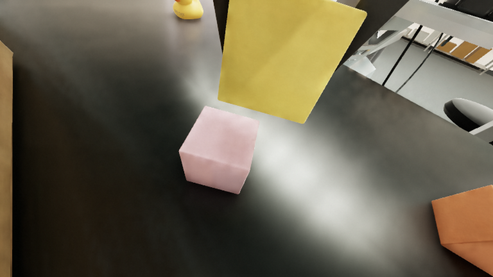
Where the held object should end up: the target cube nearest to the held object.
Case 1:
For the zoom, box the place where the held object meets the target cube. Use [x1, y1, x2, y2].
[90, 0, 360, 270]
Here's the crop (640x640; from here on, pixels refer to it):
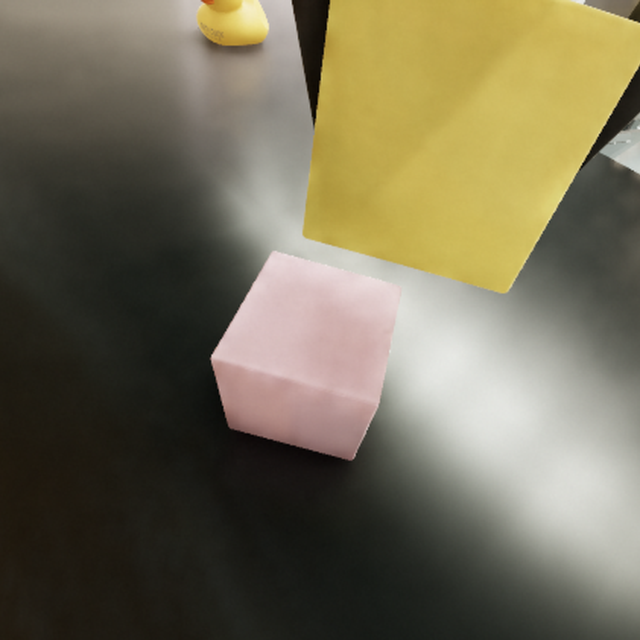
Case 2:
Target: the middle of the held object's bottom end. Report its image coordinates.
(410, 225)
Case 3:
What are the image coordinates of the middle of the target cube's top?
(318, 316)
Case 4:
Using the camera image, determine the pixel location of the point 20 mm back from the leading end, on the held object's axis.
(446, 113)
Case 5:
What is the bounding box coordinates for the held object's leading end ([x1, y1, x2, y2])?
[300, 174, 507, 296]
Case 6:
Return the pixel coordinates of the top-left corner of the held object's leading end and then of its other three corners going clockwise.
(341, 174), (484, 215), (507, 296), (300, 239)
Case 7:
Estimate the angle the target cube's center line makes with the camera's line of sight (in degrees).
40°
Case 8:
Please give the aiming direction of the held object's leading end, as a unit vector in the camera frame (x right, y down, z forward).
[-0.23, 0.74, 0.64]
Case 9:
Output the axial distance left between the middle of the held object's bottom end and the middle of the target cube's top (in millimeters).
22.2 mm
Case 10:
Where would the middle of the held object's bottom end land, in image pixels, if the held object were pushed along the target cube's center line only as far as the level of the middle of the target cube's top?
(385, 299)
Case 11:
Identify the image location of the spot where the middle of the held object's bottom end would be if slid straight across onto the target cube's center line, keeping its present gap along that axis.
(328, 238)
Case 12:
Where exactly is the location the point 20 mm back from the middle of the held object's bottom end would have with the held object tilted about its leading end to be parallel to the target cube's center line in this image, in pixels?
(444, 119)
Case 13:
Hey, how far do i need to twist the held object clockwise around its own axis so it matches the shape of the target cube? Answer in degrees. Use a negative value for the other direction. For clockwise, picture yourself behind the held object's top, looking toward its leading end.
1
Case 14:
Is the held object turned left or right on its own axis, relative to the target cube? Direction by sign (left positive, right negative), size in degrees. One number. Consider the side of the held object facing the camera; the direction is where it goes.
-1
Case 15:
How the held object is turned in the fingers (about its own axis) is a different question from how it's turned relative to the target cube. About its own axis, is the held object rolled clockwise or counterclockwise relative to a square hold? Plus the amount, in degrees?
Counterclockwise, 2°
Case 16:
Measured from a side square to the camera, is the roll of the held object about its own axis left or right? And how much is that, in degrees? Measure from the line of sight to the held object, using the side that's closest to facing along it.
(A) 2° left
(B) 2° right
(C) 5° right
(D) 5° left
C
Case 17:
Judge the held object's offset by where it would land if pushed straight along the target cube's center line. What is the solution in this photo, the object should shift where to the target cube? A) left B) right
A
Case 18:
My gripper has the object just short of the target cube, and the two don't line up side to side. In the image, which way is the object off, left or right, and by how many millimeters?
Right, 14.4 mm
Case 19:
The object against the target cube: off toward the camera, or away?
away
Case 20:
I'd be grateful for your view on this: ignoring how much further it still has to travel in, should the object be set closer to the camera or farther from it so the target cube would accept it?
closer
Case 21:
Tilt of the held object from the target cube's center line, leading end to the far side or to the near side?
Near side
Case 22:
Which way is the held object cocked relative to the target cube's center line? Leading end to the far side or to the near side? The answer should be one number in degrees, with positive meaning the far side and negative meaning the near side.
-11
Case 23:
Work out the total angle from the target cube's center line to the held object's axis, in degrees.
11°
